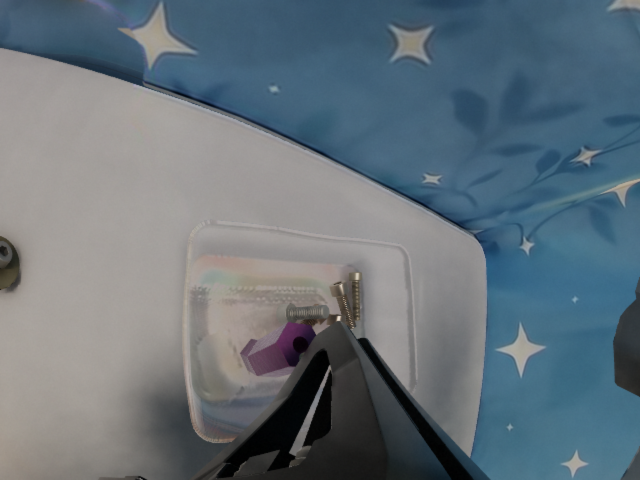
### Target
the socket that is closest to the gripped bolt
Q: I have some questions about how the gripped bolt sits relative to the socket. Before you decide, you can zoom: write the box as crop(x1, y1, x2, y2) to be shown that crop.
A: crop(250, 320, 350, 420)
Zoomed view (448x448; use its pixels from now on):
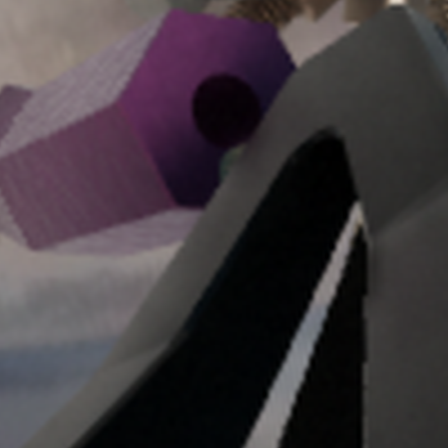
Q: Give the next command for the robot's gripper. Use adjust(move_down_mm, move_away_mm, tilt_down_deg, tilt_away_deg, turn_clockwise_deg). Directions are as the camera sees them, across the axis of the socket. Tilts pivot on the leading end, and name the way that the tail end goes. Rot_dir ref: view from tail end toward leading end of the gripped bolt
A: adjust(-6.7, 3.2, -3, -8, 0)
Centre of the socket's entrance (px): (227, 111)
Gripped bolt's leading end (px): (239, 176)
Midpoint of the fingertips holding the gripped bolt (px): (421, 83)
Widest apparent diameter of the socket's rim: 79 px
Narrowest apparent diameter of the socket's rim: 67 px
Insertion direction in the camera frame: [-0.53, 0.50, 0.69]
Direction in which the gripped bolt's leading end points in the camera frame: [-0.65, 0.46, 0.61]
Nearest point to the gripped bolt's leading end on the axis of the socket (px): (239, 106)
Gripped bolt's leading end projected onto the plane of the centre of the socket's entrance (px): (226, 180)
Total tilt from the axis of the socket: 8 degrees
